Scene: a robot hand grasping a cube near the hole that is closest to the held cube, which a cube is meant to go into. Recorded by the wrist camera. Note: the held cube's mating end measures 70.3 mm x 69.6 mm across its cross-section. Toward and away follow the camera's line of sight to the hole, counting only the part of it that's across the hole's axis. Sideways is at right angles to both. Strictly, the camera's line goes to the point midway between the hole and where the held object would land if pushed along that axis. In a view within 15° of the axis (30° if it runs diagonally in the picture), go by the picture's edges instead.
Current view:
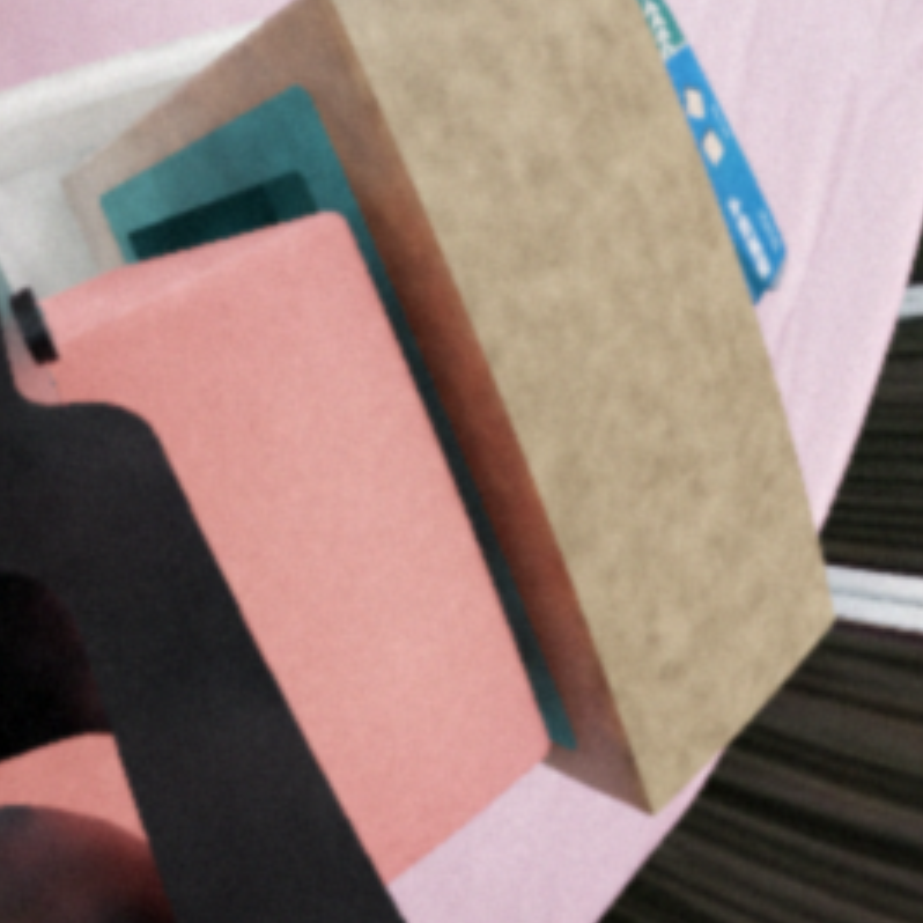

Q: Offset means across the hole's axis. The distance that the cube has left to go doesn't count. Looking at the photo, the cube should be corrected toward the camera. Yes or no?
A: No

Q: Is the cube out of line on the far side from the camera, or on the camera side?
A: On the camera side, 10.9 mm.

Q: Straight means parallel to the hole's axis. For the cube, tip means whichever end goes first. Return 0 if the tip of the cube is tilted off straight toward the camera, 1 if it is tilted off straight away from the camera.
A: 1

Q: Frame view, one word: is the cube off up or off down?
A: down

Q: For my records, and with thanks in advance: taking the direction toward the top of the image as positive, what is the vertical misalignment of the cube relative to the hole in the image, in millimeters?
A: -6.9 mm
